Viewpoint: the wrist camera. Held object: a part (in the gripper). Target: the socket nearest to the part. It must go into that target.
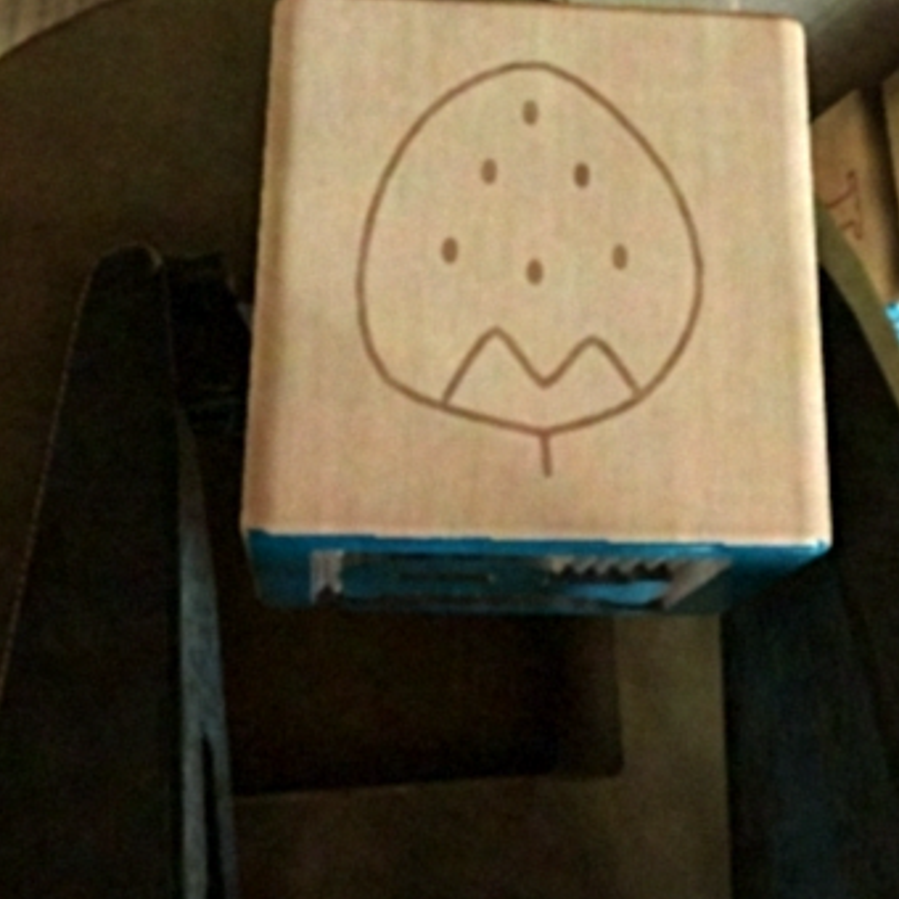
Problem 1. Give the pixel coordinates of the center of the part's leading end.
(495, 383)
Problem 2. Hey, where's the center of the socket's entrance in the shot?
(378, 538)
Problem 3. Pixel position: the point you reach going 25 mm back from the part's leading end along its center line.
(534, 279)
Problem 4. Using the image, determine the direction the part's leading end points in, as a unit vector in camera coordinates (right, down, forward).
[-0.11, 0.39, 0.92]
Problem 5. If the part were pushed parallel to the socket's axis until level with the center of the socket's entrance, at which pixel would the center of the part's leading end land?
(457, 411)
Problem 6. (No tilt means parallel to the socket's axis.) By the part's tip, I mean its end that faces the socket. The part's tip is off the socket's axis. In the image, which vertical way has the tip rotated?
Down
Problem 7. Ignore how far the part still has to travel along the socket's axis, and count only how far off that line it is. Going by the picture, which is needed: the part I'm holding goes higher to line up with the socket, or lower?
lower
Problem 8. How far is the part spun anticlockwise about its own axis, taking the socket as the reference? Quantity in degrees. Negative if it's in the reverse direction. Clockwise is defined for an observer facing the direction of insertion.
-4
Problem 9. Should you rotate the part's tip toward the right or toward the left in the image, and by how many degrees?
Toward the left, 8°
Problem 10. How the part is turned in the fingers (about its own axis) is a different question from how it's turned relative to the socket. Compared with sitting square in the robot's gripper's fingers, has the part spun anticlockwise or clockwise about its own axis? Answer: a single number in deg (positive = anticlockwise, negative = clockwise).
-1
